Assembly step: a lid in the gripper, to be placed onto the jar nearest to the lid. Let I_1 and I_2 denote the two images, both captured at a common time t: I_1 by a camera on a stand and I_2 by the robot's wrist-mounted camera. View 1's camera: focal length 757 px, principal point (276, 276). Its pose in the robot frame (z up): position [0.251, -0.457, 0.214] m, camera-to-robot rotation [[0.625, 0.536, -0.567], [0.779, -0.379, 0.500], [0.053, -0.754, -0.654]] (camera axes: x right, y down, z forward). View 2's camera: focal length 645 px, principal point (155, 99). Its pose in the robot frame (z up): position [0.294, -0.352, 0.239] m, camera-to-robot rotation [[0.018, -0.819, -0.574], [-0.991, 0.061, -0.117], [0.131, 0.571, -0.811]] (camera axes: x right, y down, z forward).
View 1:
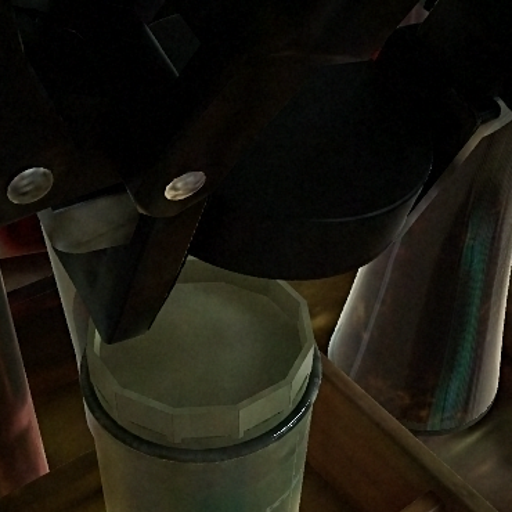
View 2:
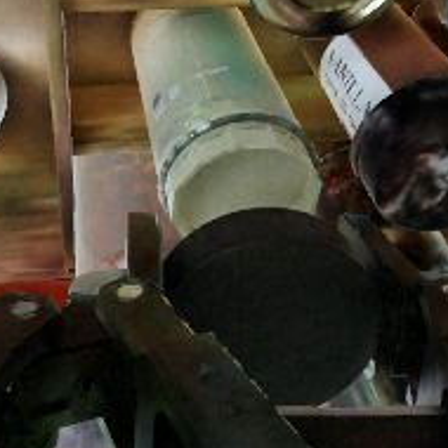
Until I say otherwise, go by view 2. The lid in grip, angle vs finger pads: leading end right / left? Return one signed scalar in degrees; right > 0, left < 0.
0
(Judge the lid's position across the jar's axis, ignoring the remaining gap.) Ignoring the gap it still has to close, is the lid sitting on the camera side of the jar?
Yes
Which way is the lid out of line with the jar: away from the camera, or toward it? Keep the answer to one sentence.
It is out of line toward the camera.
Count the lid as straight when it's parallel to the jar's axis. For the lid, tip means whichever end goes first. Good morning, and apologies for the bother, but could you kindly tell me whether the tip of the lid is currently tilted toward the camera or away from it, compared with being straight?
Away
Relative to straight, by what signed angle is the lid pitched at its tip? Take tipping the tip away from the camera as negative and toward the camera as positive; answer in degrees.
-14°
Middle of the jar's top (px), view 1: (201, 325)
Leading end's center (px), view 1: (260, 161)
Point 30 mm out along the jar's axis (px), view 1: (199, 197)
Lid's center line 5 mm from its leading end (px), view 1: (267, 137)
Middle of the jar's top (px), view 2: (246, 202)
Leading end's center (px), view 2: (257, 300)
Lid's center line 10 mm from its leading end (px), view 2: (267, 330)
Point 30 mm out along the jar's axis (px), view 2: (276, 287)
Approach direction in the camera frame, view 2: [-0.13, -0.57, 0.81]
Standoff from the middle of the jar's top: 37.9 mm
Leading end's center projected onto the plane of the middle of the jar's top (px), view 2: (222, 188)
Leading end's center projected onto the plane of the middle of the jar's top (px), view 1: (252, 328)
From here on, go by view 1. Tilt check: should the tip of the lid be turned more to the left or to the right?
right
